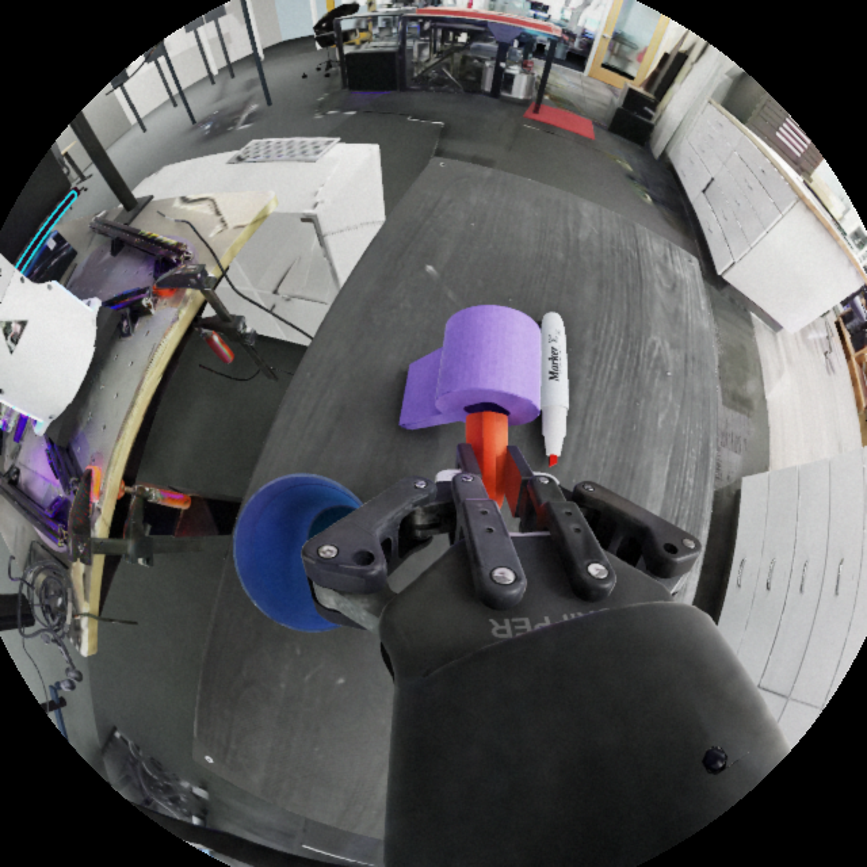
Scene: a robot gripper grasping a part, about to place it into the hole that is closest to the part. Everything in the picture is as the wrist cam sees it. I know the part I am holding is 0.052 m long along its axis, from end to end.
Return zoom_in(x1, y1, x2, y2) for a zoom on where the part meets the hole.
zoom_in(430, 380, 570, 520)
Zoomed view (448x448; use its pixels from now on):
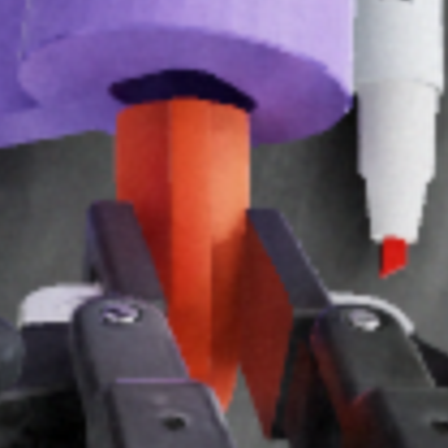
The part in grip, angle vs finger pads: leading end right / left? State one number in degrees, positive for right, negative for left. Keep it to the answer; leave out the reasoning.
-1
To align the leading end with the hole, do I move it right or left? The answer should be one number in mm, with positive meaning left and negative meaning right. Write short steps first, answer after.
Leading end at (182, 114), hole at (183, 96)
Gap along the axis ≈ 1.5 mm
Pushed straight in, it lands at (183, 105)
Its miss has a component of 1.0 px right
Scale that way ≈ 5.9 px/mm
Offset = 1.0 / 5.9 = 0.2 mm
Answer: 0.2
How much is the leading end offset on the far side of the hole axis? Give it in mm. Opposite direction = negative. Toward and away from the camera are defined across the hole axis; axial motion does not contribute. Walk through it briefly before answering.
Leading end at (182, 114), hole at (183, 96)
Gap along the axis ≈ 1.5 mm
Pushed straight in, it lands at (183, 105)
Its miss has a component of 9.5 px away from the camera
Scale that way ≈ 1.98 px/mm
Offset = 9.5 / 1.98 = 4.8 mm
Answer: 4.8
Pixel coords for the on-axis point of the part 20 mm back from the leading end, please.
(183, 230)
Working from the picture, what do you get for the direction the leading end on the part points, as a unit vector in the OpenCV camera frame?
[0.04, -0.96, 0.26]
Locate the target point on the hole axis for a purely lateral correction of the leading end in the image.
(182, 104)
